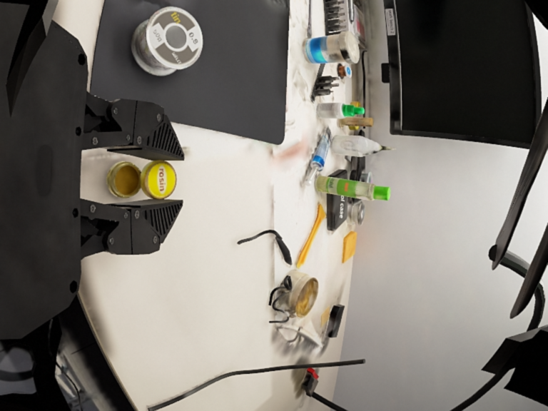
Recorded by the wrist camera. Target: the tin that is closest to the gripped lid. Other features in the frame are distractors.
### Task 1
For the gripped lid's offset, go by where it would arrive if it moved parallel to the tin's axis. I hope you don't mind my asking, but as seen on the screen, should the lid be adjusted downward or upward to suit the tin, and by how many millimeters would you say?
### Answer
Downward, 4.0 mm
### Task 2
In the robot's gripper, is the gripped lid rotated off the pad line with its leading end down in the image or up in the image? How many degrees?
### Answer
0.1° up
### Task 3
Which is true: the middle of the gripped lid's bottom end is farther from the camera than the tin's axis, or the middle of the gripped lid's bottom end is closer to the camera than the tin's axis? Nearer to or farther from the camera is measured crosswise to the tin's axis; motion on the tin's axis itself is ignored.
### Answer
farther
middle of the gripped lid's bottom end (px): (156, 179)
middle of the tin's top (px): (128, 180)
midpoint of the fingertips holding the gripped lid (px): (167, 179)
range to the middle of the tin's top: 23.4 cm
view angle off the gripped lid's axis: 31.8°
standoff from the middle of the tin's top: 19.4 mm
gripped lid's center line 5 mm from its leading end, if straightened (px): (159, 180)
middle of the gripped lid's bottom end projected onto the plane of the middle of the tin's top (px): (145, 178)
